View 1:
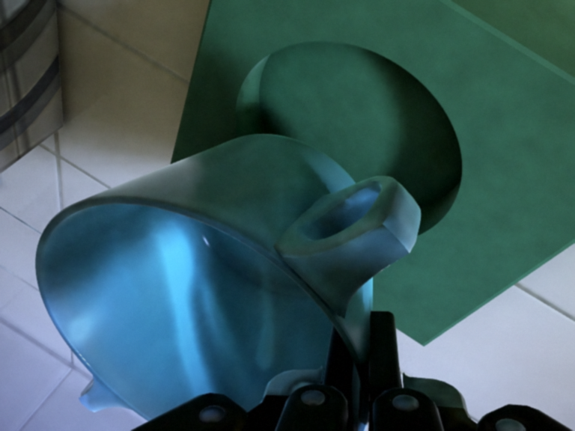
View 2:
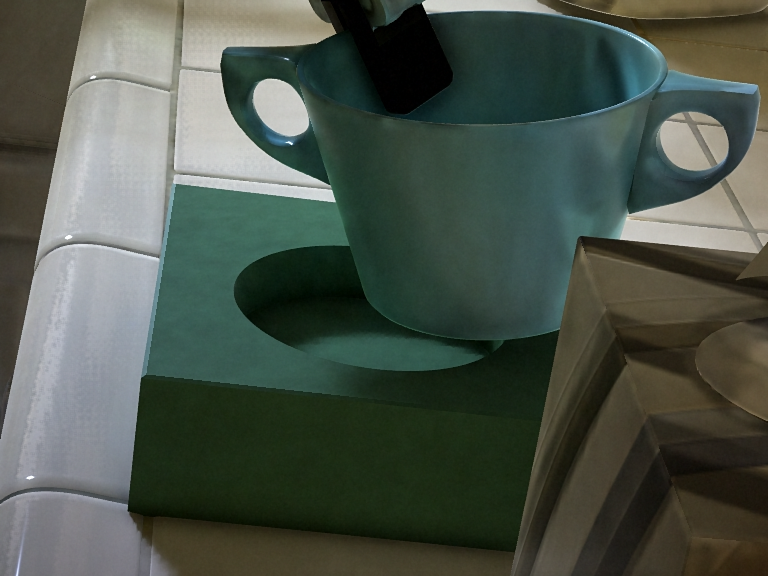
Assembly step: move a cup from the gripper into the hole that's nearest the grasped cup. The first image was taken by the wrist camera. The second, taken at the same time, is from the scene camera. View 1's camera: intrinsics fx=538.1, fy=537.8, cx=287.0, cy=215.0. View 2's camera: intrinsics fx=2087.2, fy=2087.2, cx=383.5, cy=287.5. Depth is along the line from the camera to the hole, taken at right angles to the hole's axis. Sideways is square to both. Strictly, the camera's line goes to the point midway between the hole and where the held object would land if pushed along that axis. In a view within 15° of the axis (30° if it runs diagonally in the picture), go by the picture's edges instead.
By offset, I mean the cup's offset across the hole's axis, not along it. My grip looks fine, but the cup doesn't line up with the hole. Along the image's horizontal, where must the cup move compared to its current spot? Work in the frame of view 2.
To the left of it.
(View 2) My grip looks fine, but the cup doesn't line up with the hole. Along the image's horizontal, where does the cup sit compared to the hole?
To the right of it.
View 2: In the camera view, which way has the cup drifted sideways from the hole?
To the right
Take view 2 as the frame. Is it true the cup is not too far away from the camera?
Yes
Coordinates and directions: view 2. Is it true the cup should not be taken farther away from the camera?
No
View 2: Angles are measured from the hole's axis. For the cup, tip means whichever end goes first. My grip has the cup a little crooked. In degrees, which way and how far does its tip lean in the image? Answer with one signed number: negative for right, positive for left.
-9°
